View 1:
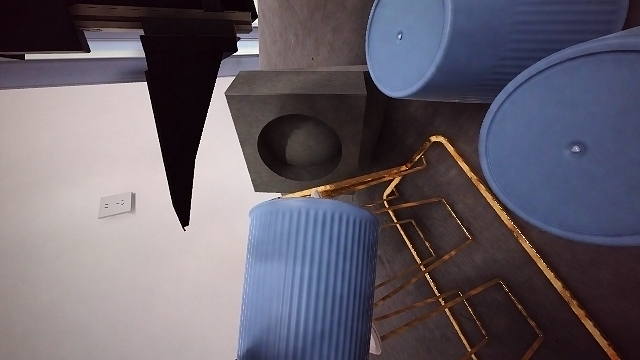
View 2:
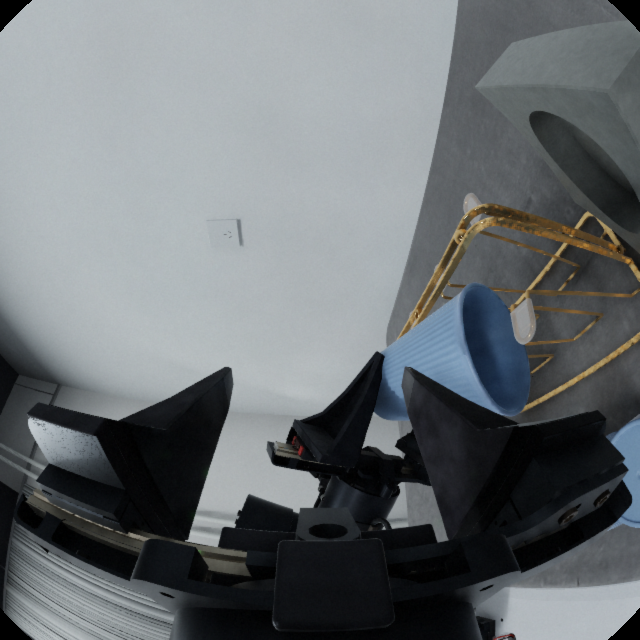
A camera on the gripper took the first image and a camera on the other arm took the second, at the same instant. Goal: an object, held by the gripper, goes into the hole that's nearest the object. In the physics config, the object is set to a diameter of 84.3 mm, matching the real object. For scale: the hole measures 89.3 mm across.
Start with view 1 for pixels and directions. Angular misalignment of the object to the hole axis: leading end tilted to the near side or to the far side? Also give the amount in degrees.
16.3° to the near side
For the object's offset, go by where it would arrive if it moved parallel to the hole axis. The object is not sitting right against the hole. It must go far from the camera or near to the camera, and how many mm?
Far from the camera, by 32.6 mm.
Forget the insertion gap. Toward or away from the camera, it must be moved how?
Away from the camera
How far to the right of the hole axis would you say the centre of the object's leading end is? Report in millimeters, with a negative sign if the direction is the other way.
19.5
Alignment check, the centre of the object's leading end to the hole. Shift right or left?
Left
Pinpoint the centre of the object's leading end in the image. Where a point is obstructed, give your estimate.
[314, 223]
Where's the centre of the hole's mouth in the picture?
[299, 151]
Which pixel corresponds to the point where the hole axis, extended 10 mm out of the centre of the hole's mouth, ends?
[298, 157]
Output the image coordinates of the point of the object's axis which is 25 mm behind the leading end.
[311, 263]
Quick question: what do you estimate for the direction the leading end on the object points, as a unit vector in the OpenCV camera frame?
[0.08, -0.88, 0.47]
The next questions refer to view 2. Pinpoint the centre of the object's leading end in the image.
[501, 345]
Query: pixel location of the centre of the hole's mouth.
[587, 171]
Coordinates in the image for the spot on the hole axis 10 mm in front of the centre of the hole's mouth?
[577, 183]
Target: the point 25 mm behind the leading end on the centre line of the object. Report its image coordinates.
[469, 358]
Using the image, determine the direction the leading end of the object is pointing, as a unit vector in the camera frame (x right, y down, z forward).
[0.47, -0.38, -0.80]
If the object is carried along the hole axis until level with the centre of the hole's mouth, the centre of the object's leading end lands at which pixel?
[634, 222]
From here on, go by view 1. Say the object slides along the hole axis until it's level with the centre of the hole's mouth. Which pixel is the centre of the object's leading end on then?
[322, 128]
